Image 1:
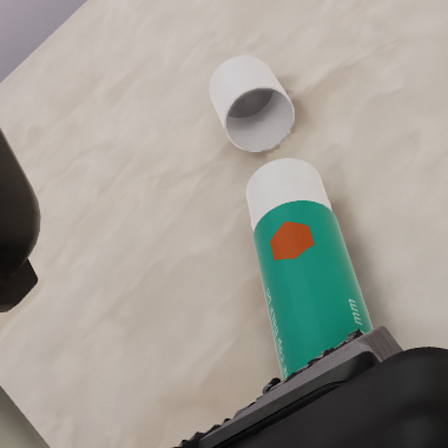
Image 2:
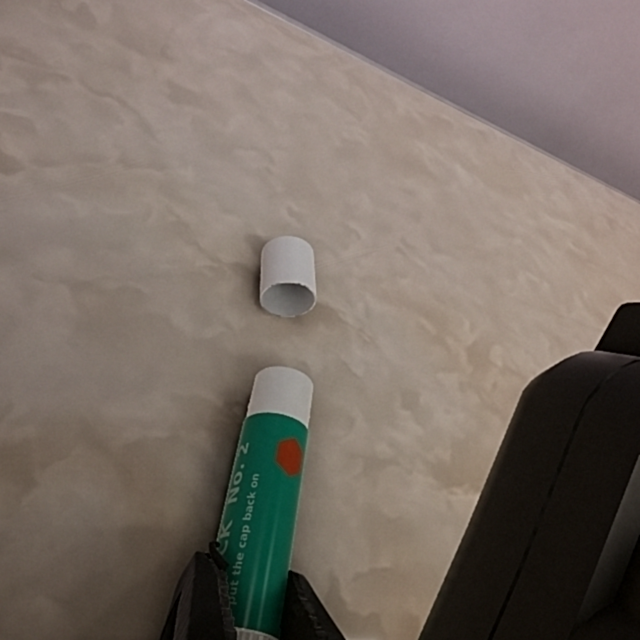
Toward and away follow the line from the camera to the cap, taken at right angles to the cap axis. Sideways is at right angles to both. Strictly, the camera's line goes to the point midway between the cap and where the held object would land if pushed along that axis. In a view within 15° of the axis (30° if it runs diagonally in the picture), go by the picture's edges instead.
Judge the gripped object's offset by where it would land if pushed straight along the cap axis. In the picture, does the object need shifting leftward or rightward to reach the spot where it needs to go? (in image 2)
It needs shifting rightward.
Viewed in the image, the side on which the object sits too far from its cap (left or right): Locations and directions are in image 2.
Left
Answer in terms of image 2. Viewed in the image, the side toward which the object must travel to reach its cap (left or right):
Right
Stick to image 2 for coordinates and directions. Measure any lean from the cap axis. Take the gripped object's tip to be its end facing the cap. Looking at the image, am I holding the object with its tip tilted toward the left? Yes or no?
No
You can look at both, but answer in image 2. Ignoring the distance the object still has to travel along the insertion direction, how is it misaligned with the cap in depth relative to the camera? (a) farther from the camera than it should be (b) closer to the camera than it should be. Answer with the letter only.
b
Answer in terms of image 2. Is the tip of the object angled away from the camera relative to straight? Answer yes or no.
yes
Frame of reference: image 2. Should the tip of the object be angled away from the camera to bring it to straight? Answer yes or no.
no
